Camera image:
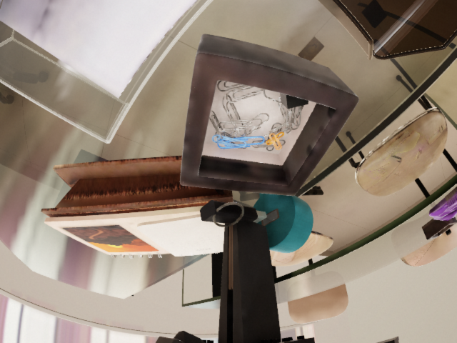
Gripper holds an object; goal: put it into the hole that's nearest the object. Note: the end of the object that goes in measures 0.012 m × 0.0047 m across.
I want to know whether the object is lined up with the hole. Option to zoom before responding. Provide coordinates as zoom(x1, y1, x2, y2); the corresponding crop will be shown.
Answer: zoom(200, 170, 300, 270)
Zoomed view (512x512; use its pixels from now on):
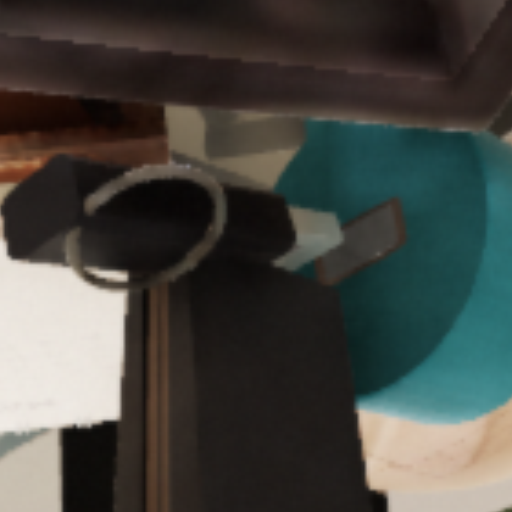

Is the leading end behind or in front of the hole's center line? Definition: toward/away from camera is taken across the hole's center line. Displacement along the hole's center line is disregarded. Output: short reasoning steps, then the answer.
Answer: Leading end at (308, 245), hole at (358, 243)
Gap along the axis ≈ 12.2 mm
Pushed straight in, it lands at (364, 266)
Its miss has a component of 14.6 px toward the viewer
Scale that way ≈ 4.81 px/mm
Offset = 14.6 / 4.81 = 3.0 mm
=> in front

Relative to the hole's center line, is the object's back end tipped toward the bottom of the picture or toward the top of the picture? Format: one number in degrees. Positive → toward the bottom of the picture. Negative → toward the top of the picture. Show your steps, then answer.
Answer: Leading end at (308, 245)
30 mm back along its center line: (150, 224)
If it were straight, that would be at (141, 180)
The difference has a component of 37.0 px toward the bottom of the picture
At about 8.2 px/mm, that's 37.0 / 8.2 = 4.5 mm
Its back end leans asin(4.5 / 30) = 9° that way, so its leading end points toward the top of the picture
=> +9

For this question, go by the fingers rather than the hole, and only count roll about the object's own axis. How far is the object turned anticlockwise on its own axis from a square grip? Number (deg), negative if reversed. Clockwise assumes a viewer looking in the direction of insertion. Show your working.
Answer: Across its leading end, its midline runs from (303, 230) to (312, 259)
Square in the fingers, that would run from (303, 231) to (312, 259)
So it's rolled about 1° clockwise
=> -1

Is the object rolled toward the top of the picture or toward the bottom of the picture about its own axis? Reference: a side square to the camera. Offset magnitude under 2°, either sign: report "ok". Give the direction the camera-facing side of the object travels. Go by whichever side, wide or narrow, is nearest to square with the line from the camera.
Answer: up

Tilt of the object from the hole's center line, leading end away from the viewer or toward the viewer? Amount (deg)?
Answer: away, 9°

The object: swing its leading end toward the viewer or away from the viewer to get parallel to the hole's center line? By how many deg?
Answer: toward, 9°
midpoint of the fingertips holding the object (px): (235, 288)
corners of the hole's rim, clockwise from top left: (320, 242), (391, 202), (399, 244), (325, 283)
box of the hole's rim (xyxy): [320, 202, 399, 283]
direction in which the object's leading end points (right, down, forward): [0.73, 0.23, 0.64]
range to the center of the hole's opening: 16.6 cm
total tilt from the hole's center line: 12°
